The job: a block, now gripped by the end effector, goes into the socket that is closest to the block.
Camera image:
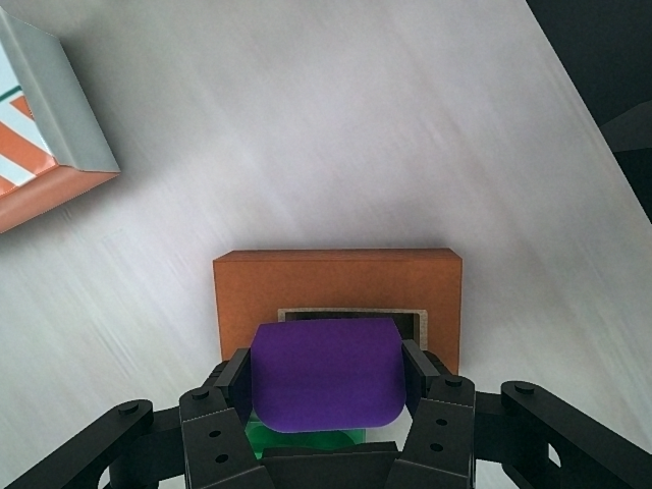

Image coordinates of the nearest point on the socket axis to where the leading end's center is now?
[350, 348]
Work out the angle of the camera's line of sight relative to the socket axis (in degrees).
27°
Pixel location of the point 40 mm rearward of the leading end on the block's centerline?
[329, 407]
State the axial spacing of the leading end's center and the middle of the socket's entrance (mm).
5 mm
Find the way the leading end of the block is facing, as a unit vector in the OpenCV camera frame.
[-0.02, -0.24, 0.97]
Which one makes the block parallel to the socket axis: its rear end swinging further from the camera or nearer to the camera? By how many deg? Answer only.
Nearer, 2°
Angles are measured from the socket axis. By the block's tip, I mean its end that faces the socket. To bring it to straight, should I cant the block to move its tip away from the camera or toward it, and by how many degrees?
Tip away from the camera, 2°
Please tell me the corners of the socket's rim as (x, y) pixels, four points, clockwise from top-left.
[284, 310], [420, 312], [419, 378], [288, 372]
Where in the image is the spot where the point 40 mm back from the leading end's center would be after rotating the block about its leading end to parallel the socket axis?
[313, 400]
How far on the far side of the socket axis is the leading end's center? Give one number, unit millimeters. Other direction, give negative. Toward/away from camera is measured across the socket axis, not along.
2
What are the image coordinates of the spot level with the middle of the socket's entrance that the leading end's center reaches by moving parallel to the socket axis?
[328, 343]
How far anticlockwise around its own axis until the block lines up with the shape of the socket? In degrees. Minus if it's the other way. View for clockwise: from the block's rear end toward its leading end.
0
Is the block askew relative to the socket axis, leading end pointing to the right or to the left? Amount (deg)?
Left, 9°
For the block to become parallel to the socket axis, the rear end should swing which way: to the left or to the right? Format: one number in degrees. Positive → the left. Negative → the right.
9
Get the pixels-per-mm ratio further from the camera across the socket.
1.9
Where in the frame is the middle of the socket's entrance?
[351, 343]
